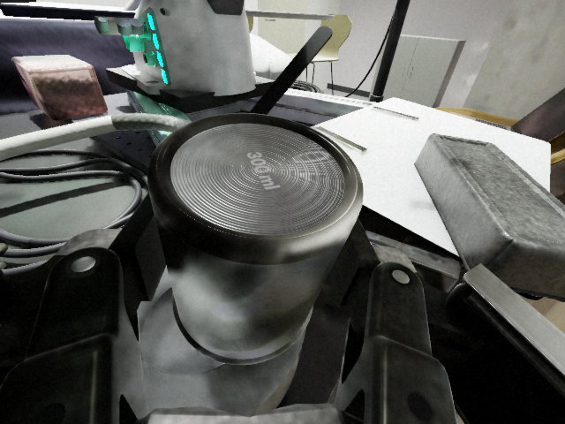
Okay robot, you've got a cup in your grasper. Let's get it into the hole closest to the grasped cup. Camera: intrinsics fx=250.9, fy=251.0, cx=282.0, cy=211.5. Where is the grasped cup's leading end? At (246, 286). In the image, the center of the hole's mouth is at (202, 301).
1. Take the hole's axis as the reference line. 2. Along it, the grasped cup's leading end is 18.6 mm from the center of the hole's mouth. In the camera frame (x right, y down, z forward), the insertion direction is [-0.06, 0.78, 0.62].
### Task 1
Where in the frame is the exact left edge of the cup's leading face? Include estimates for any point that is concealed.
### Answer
(172, 301)
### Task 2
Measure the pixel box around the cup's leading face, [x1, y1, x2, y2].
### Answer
[173, 232, 313, 365]
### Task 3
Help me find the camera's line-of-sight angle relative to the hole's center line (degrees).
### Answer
34
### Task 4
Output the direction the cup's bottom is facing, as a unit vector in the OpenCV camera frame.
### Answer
[-0.16, 0.68, 0.72]
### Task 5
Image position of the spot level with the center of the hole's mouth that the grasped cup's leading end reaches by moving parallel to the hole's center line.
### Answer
(247, 308)
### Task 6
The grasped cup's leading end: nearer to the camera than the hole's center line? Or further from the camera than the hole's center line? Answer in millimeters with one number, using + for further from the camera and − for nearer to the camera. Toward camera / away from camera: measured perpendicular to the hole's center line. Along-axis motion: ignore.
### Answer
-10
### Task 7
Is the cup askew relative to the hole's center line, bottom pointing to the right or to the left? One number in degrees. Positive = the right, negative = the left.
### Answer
-3
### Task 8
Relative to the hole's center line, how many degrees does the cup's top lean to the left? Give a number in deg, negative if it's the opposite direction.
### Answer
-3
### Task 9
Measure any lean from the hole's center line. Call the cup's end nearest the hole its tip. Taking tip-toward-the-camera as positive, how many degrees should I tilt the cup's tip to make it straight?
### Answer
9 degrees
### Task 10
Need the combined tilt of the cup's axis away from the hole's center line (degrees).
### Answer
10
